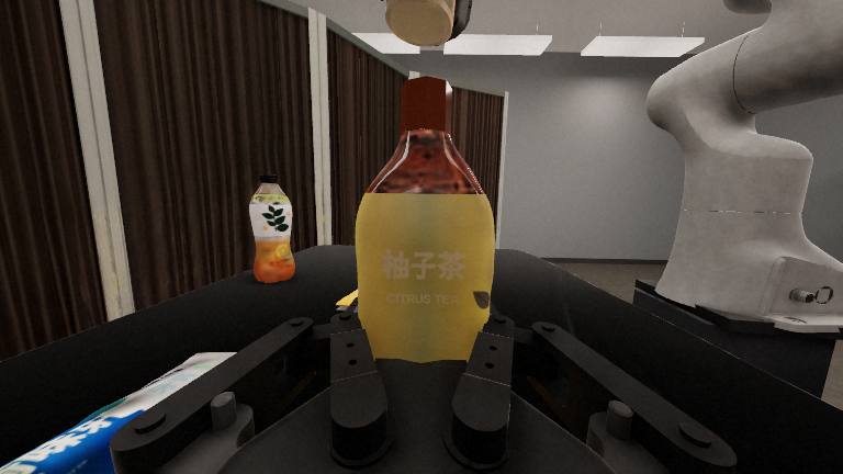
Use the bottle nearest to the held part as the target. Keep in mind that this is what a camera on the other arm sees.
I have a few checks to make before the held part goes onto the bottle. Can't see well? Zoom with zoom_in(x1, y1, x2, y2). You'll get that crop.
zoom_in(320, 0, 480, 160)
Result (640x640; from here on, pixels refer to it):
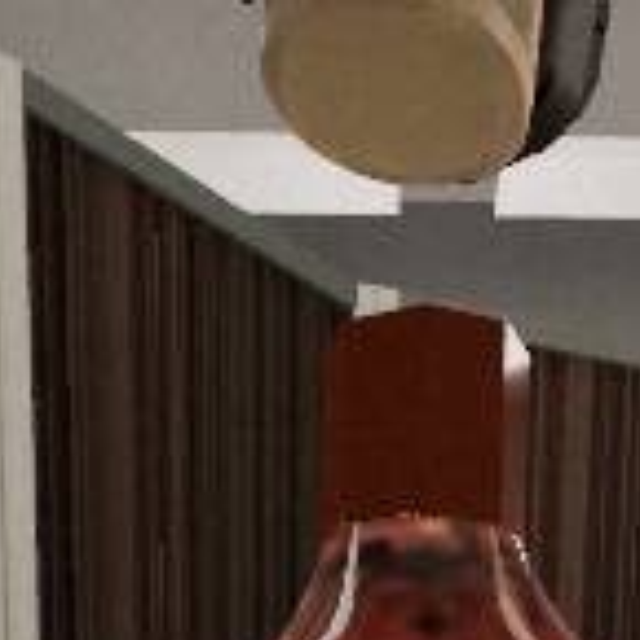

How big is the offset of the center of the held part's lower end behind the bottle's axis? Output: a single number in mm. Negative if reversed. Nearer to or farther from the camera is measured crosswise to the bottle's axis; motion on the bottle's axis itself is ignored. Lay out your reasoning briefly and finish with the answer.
Bottom at (396, 108), bottle at (426, 355)
Gap along the axis ≈ 26.7 mm
Pushed straight on, it lands at (392, 356)
Its miss has a component of 1.8 px away from the viewer
Scale that way ≈ 3.87 px/mm
Offset = 1.8 / 3.87 = 0.5 mm
=> 0.5

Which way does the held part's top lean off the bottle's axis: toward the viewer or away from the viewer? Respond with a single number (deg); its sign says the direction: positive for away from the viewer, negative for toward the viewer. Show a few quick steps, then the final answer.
Bottom at (396, 108)
10 mm back along its center line: (407, 13)
If it were straight, that would be at (397, 11)
The difference has a component of 1.2 px away from the viewer
At about 7.06 px/mm, that's 1.2 / 7.06 = 0.2 mm
Its top leans asin(0.2 / 10) = 1° that way, so its bottom points toward the viewer
=> 1

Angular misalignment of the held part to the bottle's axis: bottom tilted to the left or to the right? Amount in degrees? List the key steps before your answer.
Bottom at (396, 108)
10 mm back along its center line: (407, 13)
If it were straight, that would be at (397, 11)
The difference has a component of 10.2 px to the right
At about 8.82 px/mm, that's 10.2 / 8.82 = 1.2 mm
Its top leans asin(1.2 / 10) = 7° that way, so its bottom points to the left
=> 7° left
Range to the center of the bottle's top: 13.6 cm
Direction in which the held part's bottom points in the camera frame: [-0.13, 0.98, 0.12]
